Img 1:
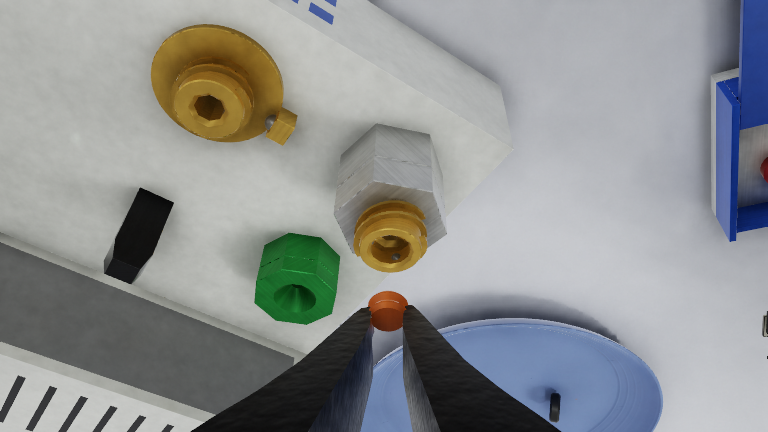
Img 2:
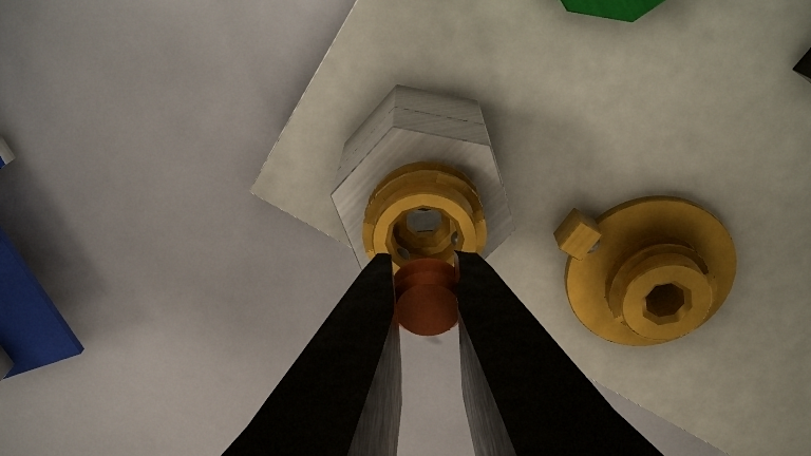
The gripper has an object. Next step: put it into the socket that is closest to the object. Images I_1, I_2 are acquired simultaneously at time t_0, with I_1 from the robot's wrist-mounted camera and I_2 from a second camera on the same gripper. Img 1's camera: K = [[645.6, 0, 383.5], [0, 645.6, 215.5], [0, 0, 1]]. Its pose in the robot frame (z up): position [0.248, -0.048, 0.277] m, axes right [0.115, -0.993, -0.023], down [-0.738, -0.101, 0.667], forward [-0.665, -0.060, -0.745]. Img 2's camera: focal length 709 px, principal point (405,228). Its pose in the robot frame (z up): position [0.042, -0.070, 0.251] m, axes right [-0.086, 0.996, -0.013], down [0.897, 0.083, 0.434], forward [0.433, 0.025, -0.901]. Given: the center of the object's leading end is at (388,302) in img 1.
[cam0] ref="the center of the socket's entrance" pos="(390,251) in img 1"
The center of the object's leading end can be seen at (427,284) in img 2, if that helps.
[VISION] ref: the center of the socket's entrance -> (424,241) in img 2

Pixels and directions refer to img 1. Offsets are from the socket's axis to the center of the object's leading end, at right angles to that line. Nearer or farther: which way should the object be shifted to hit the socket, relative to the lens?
Nearer
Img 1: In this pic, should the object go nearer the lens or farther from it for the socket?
Nearer
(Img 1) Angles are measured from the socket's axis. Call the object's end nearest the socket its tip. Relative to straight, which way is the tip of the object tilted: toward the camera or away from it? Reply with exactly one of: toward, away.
away
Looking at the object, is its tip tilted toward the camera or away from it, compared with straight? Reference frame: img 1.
away
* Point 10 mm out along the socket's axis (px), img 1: (389,274)
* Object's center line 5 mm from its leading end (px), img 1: (387,314)
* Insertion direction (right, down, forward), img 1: [0.02, -0.67, 0.74]
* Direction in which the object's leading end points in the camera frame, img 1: [0.03, -0.61, 0.79]
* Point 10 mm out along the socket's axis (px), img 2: (425,267)
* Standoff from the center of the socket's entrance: 20 mm
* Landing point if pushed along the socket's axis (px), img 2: (425,232)
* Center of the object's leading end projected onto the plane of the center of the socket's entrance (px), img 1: (389,256)
